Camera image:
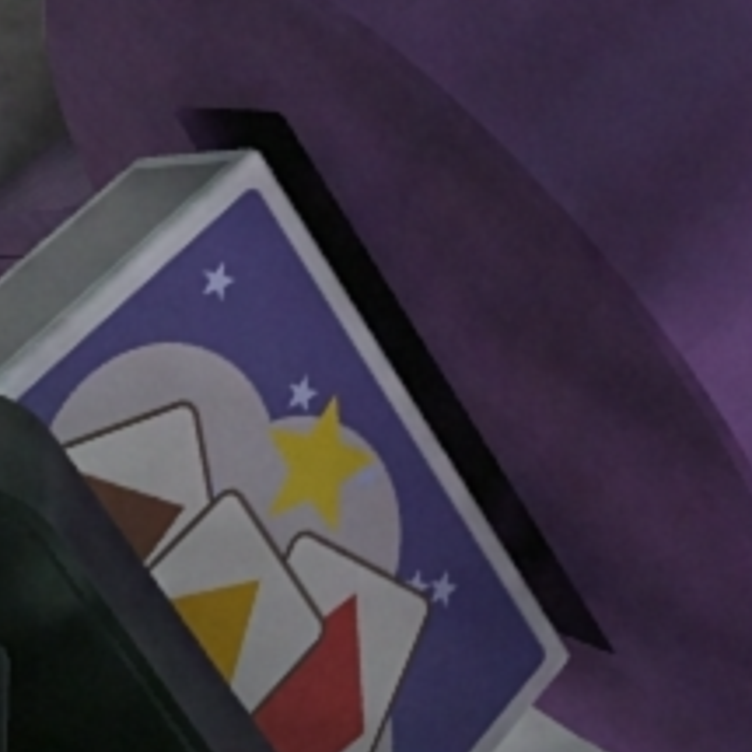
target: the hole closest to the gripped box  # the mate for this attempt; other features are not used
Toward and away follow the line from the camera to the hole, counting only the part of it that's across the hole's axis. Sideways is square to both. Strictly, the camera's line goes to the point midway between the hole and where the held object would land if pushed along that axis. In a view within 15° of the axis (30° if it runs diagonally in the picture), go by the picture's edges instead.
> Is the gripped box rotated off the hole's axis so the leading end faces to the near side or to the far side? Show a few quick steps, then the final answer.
If it were straight, the gripped box would be seen about 72° from end-on
It's seen about 64° from end-on
Its rear end leans 72 - 64 = 8° to the near side, so its leading end points to the far side
Final answer: Far side
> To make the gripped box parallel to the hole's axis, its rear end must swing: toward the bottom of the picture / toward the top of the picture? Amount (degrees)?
Up, 4 degrees
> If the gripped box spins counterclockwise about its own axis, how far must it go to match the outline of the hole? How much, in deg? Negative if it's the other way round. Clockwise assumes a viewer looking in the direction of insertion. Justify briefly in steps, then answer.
Across its leading end, its midline runs from (199, 147) to (509, 641)
Matched to the hole, that would run from (197, 147) to (511, 641)
So it's rolled about 1° clockwise
Final answer: 1
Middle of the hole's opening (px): (392, 380)
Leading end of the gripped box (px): (361, 406)
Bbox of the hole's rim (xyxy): [168, 105, 617, 656]
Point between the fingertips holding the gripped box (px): (10, 742)
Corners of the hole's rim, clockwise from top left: (168, 105), (281, 111), (617, 656), (484, 602)
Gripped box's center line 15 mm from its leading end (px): (248, 522)
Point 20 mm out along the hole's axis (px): (223, 529)
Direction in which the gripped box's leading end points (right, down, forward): [0.63, -0.58, 0.52]
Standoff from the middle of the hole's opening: 3.8 mm
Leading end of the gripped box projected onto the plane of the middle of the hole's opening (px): (392, 379)
